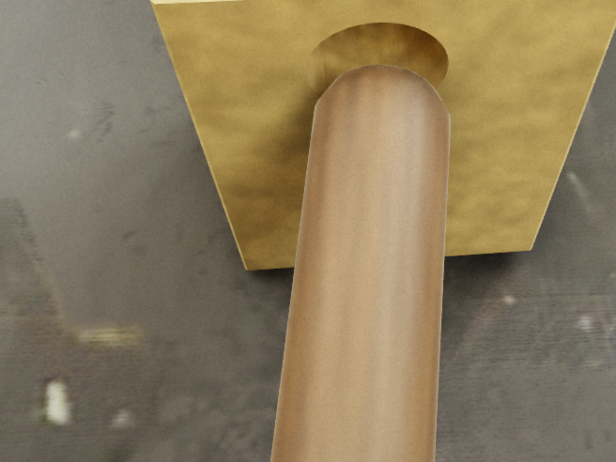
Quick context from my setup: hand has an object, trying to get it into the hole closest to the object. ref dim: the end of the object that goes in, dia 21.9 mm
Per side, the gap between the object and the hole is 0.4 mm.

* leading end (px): [384, 95]
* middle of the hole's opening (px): [377, 69]
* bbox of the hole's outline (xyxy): [306, 22, 448, 110]
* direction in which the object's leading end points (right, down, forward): [0.05, -0.88, 0.48]
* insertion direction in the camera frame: [-0.10, -0.88, 0.46]
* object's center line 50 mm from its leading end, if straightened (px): [413, 396]
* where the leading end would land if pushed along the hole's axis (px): [383, 84]

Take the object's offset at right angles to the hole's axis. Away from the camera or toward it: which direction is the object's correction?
Toward the camera.

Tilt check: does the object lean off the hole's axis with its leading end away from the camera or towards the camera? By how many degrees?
away, 1°

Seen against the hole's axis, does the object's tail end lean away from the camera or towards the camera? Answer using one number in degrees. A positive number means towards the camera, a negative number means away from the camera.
1
